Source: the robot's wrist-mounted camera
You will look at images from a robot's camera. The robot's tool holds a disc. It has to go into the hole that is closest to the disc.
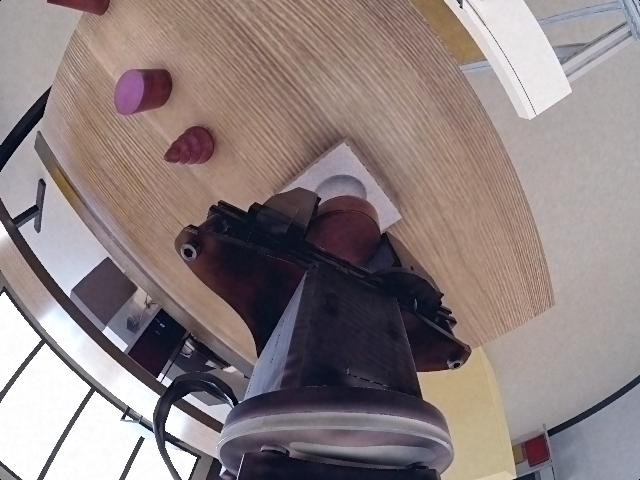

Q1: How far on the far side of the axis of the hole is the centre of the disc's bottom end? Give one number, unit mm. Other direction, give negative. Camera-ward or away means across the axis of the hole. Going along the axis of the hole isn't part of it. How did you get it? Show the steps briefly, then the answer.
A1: Leading end at (341, 227), hole at (338, 199)
Gap along the axis ≈ 60.0 mm
Pushed straight in, it lands at (348, 188)
Its miss has a component of 13.0 px toward the camera
Scale that way ≈ 1.28 px/mm
Offset = 13.0 / 1.28 = 10.2 mm
Final answer: -10.2
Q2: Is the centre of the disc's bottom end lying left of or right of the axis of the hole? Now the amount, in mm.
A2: Right, 5.4 mm
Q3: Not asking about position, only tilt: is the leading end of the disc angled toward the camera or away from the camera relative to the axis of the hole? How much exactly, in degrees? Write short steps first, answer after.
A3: Leading end at (341, 227)
10 mm back along its center line: (340, 236)
If it were straight, that would be at (339, 236)
The difference has a component of 0.0 px away from the camera
At about 1.77 px/mm, that's 0.0 / 1.77 = 0.0 mm
Its rear end leans asin(0.0 / 10) = 0° that way
Final answer: 0 deg
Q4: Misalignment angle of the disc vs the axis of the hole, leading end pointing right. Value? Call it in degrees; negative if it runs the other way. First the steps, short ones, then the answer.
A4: Leading end at (341, 227)
10 mm back along its center line: (340, 236)
If it were straight, that would be at (339, 236)
The difference has a component of 0.4 px right
At about 2.04 px/mm, that's 0.4 / 2.04 = 0.2 mm
Its rear end leans asin(0.2 / 10) = 1° that way, so its leading end points left
Final answer: -1
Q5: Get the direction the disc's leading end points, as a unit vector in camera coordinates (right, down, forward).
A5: [0.13, -0.51, 0.85]
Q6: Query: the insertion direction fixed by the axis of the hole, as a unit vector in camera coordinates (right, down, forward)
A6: [0.15, -0.50, 0.85]
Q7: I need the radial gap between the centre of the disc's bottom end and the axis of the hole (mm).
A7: 11.5 mm
